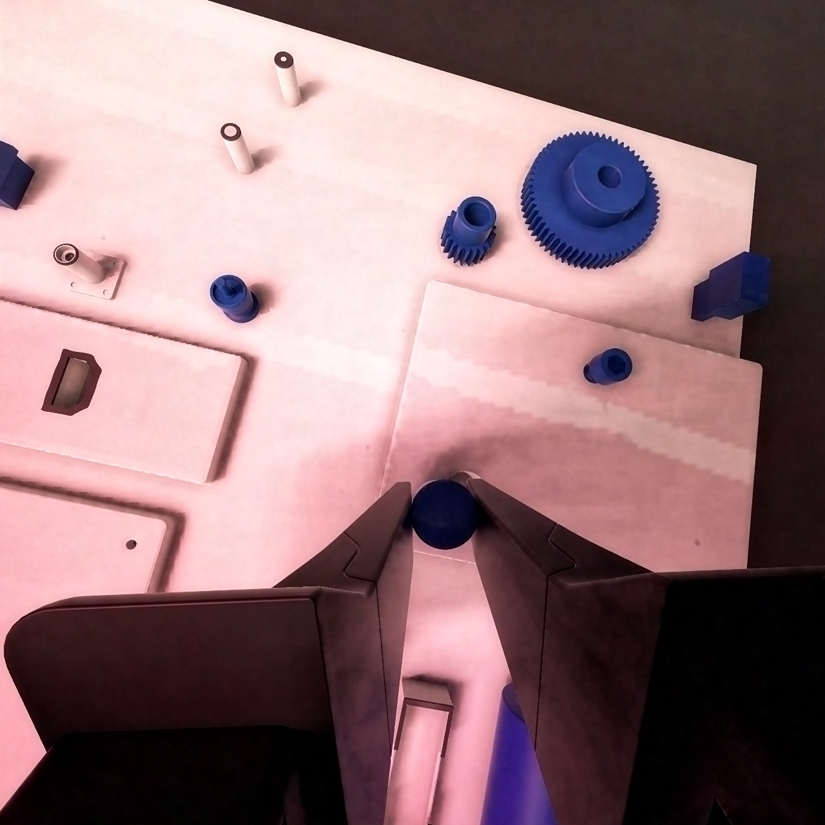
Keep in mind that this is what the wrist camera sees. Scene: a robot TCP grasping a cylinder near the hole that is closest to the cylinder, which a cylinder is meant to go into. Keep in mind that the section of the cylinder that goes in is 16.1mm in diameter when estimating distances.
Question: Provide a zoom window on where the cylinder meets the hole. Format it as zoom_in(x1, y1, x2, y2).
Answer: zoom_in(330, 400, 510, 580)
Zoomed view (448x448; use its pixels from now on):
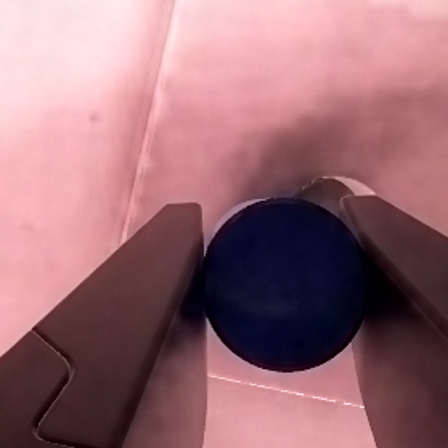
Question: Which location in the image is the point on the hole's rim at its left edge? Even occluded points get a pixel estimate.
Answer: (281,233)
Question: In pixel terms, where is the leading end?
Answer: (262,255)
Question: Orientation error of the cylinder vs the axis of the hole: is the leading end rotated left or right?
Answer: Right
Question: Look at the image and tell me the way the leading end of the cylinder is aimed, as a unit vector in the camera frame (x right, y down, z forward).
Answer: [0.02, 0.18, 0.98]
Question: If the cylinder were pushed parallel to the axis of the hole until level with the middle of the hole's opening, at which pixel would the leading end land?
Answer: (257,251)
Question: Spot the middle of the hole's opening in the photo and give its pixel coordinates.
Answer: (336,232)
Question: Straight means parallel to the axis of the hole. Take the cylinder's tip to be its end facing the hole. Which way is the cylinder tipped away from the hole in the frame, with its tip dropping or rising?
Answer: dropping
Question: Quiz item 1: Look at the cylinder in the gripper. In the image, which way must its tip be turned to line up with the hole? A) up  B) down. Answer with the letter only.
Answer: A
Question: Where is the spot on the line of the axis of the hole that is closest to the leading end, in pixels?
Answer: (344,235)
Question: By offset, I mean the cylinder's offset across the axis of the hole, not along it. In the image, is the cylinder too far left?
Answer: Yes
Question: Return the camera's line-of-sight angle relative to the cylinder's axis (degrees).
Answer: 3°
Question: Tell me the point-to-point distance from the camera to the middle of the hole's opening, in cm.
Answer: 14.8 cm
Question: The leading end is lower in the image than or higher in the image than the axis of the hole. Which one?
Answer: Lower
